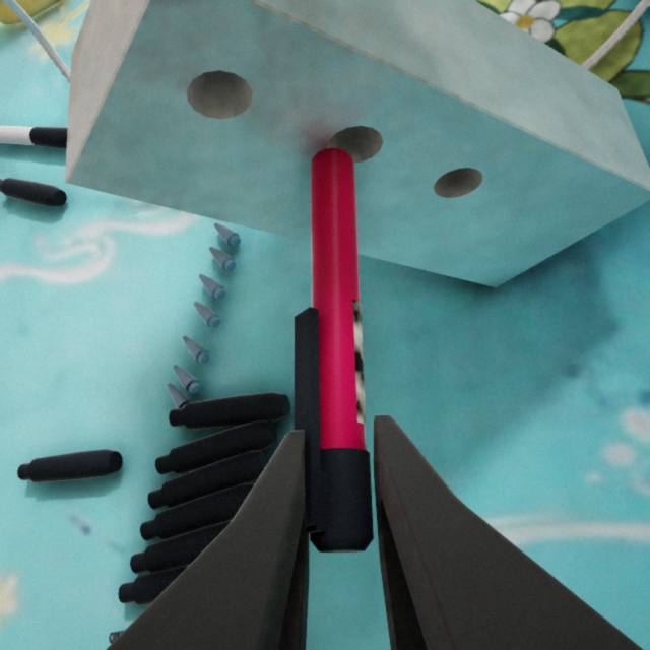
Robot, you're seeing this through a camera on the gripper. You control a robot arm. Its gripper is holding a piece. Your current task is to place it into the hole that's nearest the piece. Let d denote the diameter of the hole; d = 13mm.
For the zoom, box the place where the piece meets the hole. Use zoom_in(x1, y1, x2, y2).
zoom_in(270, 70, 480, 280)
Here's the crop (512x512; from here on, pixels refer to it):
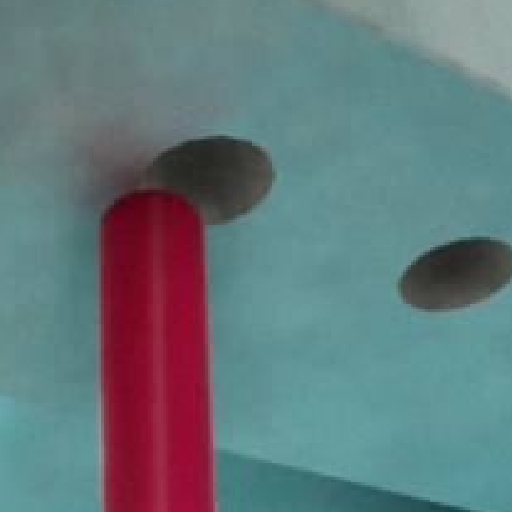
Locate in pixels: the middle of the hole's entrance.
(206, 183)
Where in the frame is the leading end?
(151, 221)
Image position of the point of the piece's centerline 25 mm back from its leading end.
(157, 453)
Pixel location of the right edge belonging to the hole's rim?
(275, 170)
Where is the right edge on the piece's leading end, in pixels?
(204, 216)
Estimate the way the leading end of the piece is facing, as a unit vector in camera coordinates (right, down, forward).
[-0.02, -0.92, 0.40]
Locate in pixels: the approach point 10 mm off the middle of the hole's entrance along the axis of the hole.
(222, 271)
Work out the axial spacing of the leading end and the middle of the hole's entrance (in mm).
2.3 mm
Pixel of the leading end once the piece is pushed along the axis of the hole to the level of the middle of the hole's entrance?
(148, 201)
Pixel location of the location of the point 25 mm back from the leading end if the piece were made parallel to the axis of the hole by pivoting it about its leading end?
(187, 452)
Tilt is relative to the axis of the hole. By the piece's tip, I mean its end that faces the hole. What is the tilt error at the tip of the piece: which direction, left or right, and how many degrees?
Right, 6°
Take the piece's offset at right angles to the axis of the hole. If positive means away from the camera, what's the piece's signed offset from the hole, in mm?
+1.0 mm
